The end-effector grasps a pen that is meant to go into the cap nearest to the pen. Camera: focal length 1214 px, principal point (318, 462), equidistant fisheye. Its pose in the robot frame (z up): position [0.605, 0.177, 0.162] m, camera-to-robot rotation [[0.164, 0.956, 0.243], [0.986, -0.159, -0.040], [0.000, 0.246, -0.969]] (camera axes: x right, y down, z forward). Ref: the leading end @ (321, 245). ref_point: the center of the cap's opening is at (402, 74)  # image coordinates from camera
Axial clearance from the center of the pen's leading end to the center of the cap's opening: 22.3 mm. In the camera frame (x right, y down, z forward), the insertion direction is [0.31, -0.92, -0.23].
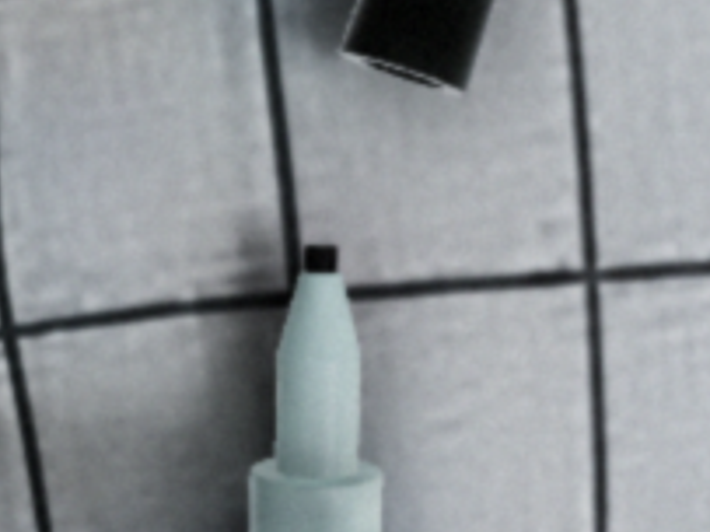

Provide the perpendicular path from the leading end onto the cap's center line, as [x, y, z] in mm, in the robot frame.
[1.2, 2.4, 0.4]
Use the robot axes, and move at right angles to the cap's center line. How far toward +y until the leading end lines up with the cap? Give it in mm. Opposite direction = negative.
+2
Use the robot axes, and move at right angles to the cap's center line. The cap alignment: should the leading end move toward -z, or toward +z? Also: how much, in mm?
Can't tell exactly from this view: probably between 9 mm -z and 9 mm +z. A closer look or another angle would help.
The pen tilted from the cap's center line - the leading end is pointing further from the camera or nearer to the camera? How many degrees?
0°
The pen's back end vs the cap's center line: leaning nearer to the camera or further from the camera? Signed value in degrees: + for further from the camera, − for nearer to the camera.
0
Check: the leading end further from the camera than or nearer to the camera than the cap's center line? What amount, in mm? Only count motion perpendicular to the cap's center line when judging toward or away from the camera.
Unclear from this view: somewhere between 16 mm nearer and 4 mm further. A closer look or another angle would help.
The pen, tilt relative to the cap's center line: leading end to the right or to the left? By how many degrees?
17° left
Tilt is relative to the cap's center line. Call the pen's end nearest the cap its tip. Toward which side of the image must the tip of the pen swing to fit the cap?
Right
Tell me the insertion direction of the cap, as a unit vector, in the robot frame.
[-0.89, 0.46, 0.00]
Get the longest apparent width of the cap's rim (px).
87
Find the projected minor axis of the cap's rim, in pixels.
8
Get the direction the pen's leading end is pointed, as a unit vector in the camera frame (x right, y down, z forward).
[0.02, -0.97, -0.23]
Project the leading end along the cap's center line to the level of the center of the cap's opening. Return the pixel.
(380, 67)
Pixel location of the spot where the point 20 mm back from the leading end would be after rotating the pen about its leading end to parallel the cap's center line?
(269, 403)
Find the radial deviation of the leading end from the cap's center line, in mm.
3
